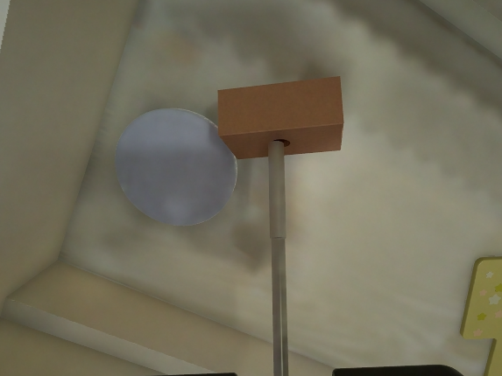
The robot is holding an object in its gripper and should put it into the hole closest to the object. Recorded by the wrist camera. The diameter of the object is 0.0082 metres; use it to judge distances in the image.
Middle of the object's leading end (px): [276, 144]
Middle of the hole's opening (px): [280, 143]
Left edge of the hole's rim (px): [269, 143]
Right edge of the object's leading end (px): [283, 144]
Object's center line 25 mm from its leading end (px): [277, 190]
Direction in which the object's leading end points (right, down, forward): [-0.03, -0.98, 0.18]
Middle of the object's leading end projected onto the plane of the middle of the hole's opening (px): [275, 138]
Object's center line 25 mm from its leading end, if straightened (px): [277, 190]
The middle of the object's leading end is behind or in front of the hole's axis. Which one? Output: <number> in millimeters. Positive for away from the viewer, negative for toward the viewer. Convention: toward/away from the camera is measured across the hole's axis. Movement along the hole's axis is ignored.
-6.1
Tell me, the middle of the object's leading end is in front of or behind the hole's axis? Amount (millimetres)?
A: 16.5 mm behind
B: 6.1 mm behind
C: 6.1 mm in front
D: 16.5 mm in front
C
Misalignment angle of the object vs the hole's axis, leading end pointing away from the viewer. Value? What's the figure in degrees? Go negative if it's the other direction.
0
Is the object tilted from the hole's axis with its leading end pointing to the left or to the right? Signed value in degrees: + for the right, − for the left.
1
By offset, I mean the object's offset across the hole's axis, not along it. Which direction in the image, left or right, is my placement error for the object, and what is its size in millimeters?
Left, 2.2 mm
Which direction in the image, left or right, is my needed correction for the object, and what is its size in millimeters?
Right, 2.2 mm
